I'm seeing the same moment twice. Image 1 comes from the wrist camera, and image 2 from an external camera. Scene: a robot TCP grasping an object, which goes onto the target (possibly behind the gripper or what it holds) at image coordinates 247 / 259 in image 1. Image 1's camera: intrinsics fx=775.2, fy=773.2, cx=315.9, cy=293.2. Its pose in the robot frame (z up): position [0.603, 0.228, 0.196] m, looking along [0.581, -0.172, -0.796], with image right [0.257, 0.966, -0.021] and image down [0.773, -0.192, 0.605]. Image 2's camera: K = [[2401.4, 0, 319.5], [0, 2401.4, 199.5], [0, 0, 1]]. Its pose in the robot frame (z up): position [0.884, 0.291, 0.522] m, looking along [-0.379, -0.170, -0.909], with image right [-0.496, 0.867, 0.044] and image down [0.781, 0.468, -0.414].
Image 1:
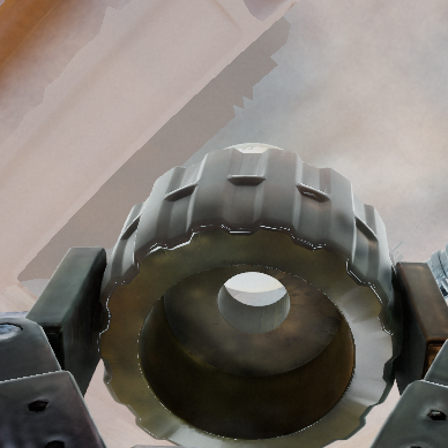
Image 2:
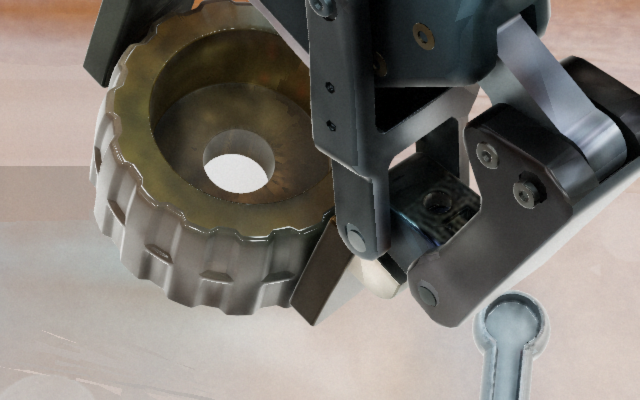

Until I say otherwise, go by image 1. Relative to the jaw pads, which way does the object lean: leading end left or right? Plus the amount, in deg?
2° right
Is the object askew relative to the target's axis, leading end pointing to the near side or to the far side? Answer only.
far side
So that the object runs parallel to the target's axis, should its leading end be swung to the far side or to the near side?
near side
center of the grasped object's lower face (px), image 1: [257, 275]
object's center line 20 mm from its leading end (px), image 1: [251, 324]
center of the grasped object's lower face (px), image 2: [233, 187]
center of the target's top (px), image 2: [225, 189]
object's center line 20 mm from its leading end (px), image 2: [243, 142]
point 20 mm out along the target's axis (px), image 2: [226, 149]
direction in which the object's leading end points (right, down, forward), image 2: [-0.13, 0.46, 0.88]
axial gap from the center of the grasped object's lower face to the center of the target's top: 5.6 mm
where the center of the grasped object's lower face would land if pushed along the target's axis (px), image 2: [232, 198]
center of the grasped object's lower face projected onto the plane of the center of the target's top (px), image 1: [259, 260]
